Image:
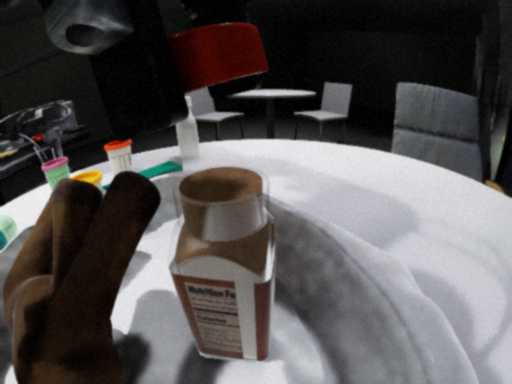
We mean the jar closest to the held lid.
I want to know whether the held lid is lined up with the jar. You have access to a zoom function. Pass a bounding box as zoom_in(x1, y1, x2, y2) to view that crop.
zoom_in(40, 0, 350, 310)
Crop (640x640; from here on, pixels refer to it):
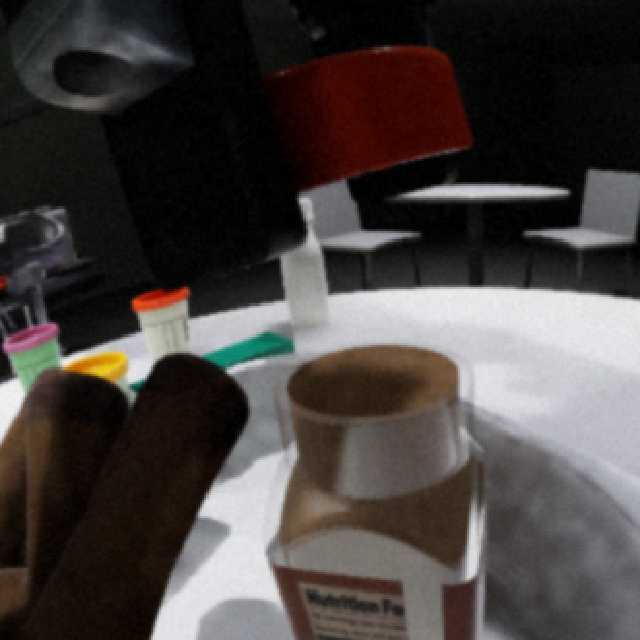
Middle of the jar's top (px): [372, 374]
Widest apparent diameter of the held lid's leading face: 283 px
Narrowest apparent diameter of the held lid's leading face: 8 px
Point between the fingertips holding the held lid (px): [345, 233]
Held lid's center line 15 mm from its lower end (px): [311, 93]
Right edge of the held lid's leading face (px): [471, 146]
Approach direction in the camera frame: [0.03, 0.90, 0.44]
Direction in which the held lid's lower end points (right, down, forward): [0.24, 0.87, 0.43]
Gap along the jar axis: 35.8 mm
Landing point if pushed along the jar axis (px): [354, 389]
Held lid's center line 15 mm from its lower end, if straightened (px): [331, 88]
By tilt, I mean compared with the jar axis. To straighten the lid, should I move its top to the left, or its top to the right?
Top to the right
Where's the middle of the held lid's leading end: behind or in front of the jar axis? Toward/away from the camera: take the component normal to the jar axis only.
In front
